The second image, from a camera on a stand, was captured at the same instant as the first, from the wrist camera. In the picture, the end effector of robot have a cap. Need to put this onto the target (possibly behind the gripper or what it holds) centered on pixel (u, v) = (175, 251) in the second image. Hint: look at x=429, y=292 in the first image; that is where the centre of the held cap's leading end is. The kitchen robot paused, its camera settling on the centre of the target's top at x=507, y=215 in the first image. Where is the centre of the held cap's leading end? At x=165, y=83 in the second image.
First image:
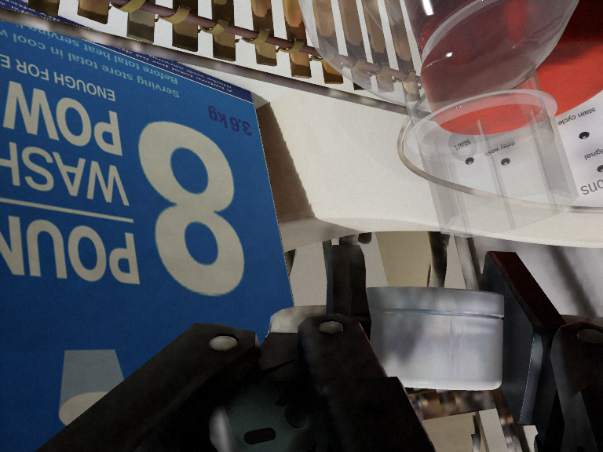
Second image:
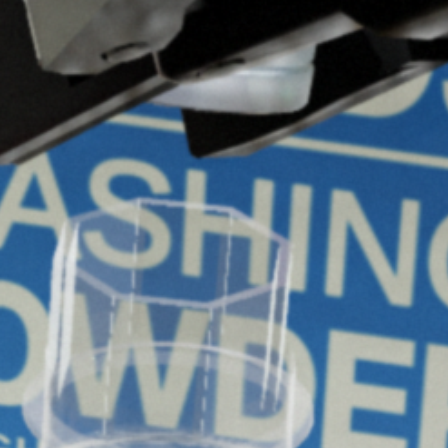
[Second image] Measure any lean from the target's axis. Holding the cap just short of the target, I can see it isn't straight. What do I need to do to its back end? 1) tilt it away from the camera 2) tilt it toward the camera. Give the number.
2
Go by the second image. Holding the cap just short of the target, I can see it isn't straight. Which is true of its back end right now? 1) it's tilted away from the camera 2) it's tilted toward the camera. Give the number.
1
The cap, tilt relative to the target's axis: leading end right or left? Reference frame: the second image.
left
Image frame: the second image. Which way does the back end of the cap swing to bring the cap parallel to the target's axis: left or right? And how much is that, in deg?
left, 4 degrees
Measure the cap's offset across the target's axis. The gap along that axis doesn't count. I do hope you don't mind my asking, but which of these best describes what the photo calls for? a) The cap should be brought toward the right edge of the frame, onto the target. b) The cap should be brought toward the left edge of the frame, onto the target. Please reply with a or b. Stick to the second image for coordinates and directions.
a
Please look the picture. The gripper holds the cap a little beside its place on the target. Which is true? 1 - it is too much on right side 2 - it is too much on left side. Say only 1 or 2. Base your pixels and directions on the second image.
2
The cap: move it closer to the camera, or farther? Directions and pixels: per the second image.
Closer
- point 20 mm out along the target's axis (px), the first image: x=535, y=316
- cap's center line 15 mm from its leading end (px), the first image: x=428, y=363
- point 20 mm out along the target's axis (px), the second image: x=187, y=79
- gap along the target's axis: 8.9 mm
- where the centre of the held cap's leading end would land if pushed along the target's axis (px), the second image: x=160, y=155
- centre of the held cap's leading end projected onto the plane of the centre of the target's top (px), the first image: x=420, y=253
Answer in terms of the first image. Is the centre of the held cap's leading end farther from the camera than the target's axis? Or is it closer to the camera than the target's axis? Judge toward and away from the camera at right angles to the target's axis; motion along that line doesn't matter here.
farther
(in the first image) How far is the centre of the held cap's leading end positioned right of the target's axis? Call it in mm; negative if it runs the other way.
-18.9
